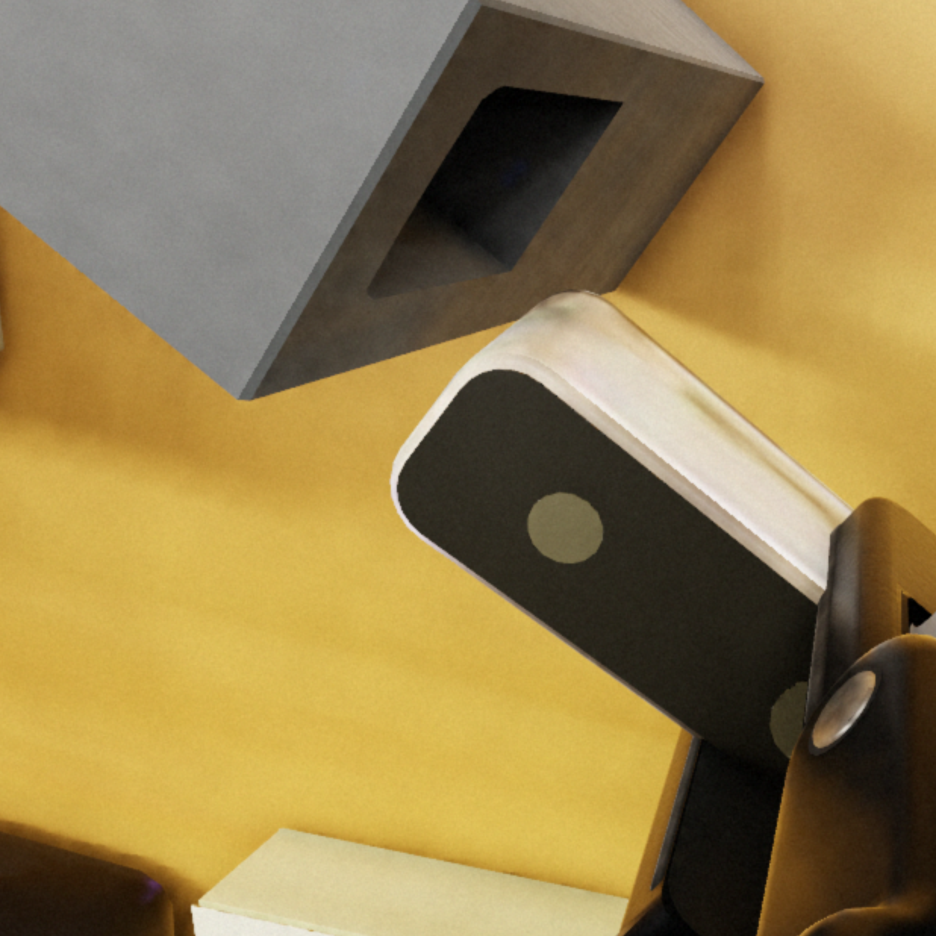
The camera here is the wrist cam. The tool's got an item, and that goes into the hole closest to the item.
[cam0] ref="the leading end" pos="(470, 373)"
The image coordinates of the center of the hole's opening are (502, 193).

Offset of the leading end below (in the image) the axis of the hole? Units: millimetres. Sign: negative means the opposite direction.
12.6
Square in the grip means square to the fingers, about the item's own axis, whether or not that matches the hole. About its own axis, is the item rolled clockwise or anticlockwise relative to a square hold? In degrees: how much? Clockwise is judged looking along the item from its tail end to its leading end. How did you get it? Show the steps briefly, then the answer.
Across its leading end, its midline runs from (421, 439) to (522, 304)
Square in the fingers, that would run from (422, 438) to (522, 304)
So it's rolled about 2° clockwise
Final answer: 2 degrees clockwise
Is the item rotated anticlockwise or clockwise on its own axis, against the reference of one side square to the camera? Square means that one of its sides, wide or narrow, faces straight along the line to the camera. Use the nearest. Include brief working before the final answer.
Across its leading end, its midline runs from (421, 439) to (522, 304)
Square to the camera, that would run from (414, 444) to (527, 302)
So it's rolled about 22° anticlockwise
Final answer: Anticlockwise
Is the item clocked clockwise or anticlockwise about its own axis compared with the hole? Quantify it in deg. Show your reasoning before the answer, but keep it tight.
Across its leading end, its midline runs from (421, 439) to (522, 304)
Matched to the hole, that would run from (423, 437) to (521, 305)
So it's rolled about 3° clockwise
Final answer: 3 degrees clockwise
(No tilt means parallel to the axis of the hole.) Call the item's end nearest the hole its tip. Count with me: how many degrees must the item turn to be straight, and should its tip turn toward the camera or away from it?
10 degrees, away from the camera.
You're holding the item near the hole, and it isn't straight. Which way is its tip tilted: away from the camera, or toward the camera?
toward
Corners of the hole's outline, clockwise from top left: (489, 83), (623, 102), (511, 271), (356, 303)
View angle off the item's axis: 86 degrees
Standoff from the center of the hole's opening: 7.5 mm
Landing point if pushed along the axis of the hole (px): (396, 309)
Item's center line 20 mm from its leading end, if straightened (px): (662, 537)
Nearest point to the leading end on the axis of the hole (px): (574, 257)
